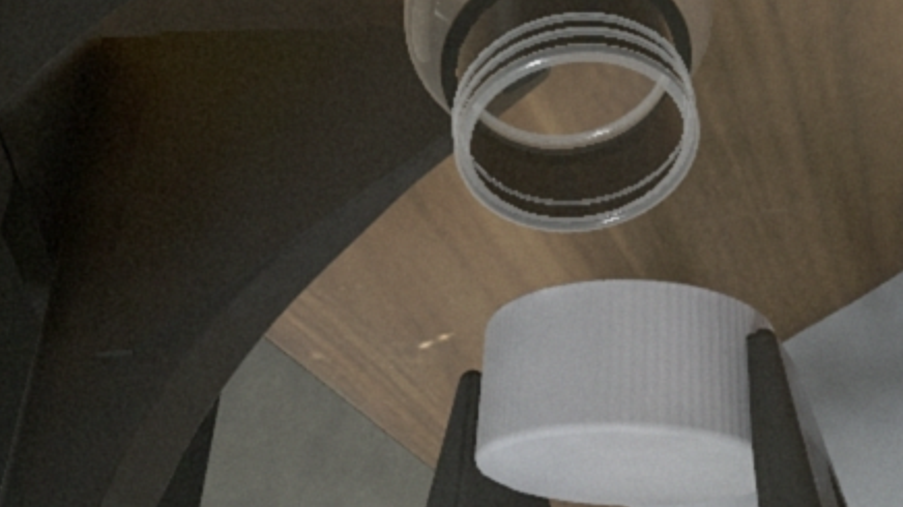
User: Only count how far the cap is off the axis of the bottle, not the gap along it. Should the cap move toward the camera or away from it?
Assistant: toward
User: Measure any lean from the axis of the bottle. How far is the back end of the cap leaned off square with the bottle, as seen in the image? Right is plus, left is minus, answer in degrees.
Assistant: -9°
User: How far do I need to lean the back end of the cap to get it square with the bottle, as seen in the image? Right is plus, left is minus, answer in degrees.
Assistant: 9°
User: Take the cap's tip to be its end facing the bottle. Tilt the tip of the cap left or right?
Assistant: Left
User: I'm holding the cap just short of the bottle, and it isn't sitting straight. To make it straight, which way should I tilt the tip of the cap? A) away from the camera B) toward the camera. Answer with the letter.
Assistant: A
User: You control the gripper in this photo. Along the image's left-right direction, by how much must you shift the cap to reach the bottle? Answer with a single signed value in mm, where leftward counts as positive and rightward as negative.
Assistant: +2 mm
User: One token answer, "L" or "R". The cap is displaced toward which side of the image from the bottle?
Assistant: R
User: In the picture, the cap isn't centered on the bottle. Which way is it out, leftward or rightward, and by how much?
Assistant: Rightward, 2 mm
